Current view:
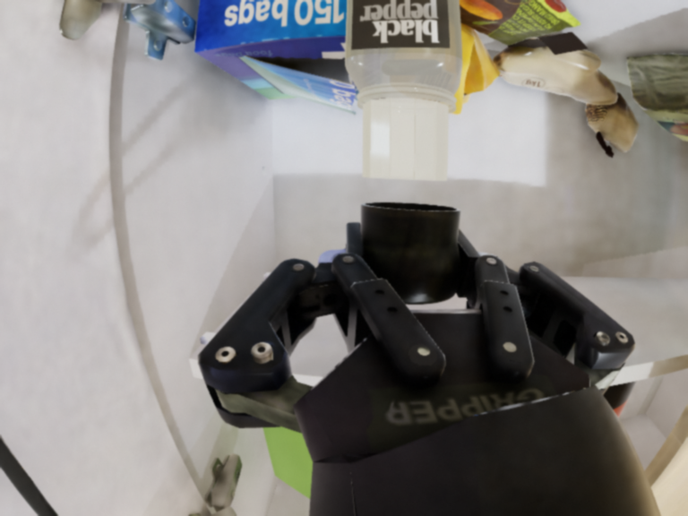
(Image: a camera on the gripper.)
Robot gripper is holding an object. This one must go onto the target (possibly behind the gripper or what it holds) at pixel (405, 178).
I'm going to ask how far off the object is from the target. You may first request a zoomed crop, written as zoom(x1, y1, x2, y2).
zoom(300, 160, 510, 370)
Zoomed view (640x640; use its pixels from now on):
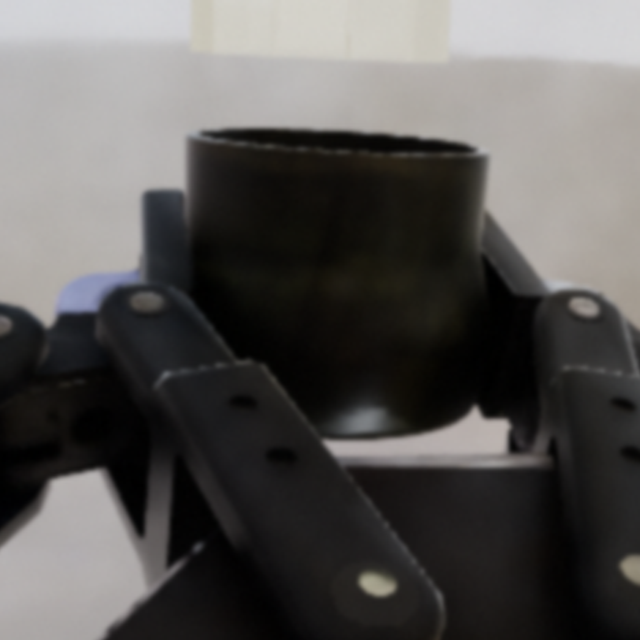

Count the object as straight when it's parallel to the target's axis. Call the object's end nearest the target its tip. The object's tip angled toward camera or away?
away

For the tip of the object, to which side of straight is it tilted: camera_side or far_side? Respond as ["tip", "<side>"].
["tip", "far_side"]

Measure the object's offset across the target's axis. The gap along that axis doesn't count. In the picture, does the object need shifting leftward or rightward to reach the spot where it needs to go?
It needs shifting leftward.
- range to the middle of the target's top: 15.9 cm
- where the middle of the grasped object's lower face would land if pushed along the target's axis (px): (341, 57)
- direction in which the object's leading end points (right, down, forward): [0.01, -0.97, -0.24]
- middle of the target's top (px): (320, 54)
